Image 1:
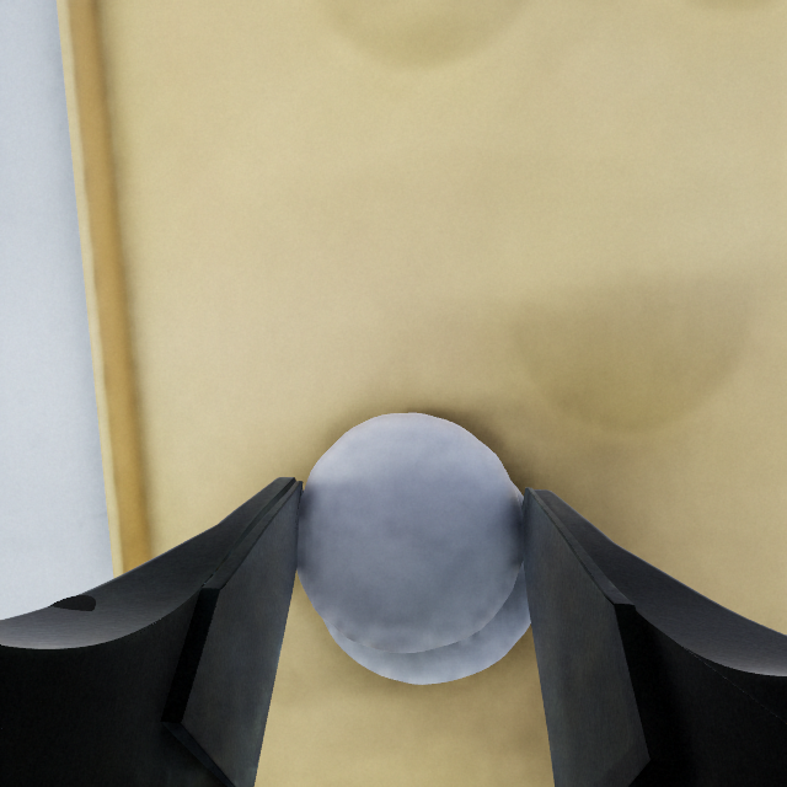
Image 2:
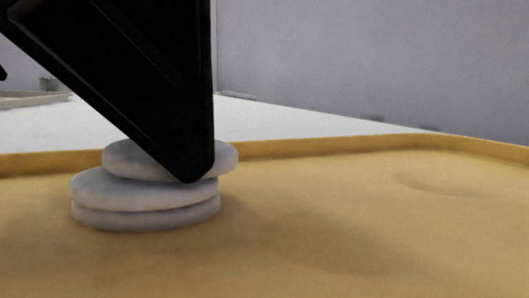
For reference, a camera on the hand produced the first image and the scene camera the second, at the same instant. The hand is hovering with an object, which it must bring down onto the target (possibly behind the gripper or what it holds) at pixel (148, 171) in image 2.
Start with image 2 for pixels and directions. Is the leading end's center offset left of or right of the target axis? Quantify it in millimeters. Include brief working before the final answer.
Leading end at x=172, y=164, target at x=148, y=171
Gap along the axis ≈ 1.4 mm
Pushed straight on, it lands at x=172, y=167
Its miss has a component of 23.9 px right
Scale that way ≈ 2.53 px/mm
Offset = 23.9 / 2.53 = 9.4 mm
Answer: right, 9.4 mm
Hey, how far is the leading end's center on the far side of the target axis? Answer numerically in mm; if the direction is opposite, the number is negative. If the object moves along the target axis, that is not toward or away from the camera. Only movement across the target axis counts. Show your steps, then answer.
Image 2: leading end at x=172, y=164, target at x=148, y=171
Image 1: leading end at x=407, y=529, target at x=429, y=569
Let g be the gap along the axis, d the offset away from image 2's camera, and s the offset to the right in image 2
s ≈ 9.4 mm
In image 2 it looks 2.7 mm out along the axis: 0.97 g + 0.22 d - 0.01 s = 2.7
In image 1 it looks -3.9 mm across the axis (right is positive): -0.97 d + 0.23 s = -3.9
Solving: g = 1.5 mm, d = 6.2 mm
Answer: 6.2
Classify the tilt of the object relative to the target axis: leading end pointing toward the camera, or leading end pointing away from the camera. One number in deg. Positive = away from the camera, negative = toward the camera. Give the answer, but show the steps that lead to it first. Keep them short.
If it were straight, the object would be seen about 78° from end-on
It's seen about 77° from end-on
Its back end leans 78 - 77 = 1° toward the camera, so its leading end points away from the camera
Answer: 1
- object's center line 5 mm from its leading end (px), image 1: x=408, y=534
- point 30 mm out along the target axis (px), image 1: x=436, y=620
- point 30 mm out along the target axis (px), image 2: x=146, y=95
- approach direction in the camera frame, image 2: [-0.02, 0.98, 0.18]
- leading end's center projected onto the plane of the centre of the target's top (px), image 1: x=407, y=527
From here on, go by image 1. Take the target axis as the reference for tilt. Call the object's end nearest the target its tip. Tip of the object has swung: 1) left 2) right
1
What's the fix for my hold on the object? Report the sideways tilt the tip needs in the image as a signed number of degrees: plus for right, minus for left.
2°
